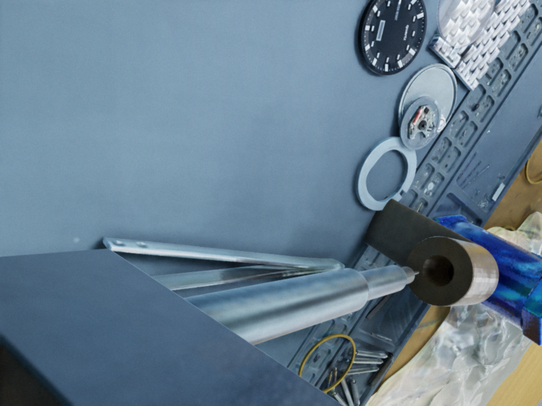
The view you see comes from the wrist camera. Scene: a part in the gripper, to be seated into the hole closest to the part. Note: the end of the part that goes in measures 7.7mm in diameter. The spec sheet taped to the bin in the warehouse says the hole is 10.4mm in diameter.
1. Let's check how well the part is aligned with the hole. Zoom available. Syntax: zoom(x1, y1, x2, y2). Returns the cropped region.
zoom(350, 210, 480, 340)
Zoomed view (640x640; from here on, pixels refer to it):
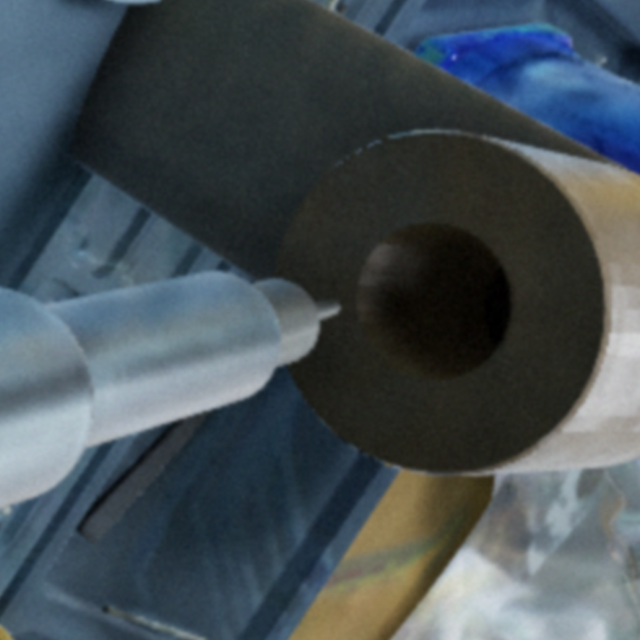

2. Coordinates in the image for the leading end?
(333, 307)

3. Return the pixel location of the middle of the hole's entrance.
(432, 301)

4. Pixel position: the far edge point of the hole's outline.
(356, 295)

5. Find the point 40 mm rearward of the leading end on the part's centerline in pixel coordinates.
(54, 378)

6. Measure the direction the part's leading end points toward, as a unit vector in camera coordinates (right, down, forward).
[0.59, 0.01, 0.81]

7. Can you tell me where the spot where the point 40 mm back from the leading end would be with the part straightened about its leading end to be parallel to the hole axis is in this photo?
(37, 285)

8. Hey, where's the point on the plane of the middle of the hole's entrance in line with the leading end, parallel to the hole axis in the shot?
(375, 310)

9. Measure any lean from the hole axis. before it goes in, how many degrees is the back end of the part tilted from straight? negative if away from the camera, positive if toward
+2°

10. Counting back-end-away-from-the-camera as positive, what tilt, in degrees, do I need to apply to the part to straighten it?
2 degrees

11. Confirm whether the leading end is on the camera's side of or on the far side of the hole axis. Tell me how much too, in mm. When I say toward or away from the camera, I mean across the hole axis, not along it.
far side, 3.9 mm

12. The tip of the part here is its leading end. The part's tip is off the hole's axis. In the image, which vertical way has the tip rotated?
Up

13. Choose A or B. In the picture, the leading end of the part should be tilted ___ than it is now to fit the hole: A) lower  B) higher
A
